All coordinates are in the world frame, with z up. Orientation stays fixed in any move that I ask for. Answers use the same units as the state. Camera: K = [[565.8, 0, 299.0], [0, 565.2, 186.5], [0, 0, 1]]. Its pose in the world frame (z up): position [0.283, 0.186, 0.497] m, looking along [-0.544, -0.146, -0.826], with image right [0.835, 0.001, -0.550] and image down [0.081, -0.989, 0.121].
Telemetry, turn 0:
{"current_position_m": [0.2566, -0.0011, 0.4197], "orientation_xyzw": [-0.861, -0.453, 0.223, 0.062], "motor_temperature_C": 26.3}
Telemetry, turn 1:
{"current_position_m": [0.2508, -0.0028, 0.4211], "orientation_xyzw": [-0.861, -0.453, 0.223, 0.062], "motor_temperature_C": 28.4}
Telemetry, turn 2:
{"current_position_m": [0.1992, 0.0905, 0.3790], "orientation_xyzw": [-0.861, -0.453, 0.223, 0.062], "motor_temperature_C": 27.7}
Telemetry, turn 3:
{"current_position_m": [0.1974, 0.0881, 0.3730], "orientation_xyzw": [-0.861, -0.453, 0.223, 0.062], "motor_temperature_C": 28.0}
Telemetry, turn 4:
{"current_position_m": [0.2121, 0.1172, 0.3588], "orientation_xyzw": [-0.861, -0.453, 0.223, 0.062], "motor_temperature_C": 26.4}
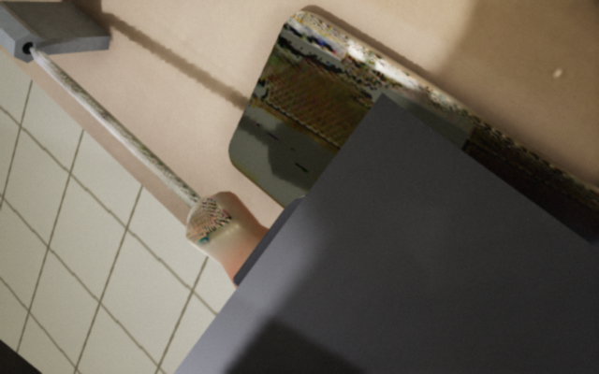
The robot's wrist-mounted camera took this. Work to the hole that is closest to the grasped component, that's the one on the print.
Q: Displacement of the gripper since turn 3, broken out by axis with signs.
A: [0.0147, 0.0291, -0.0142]
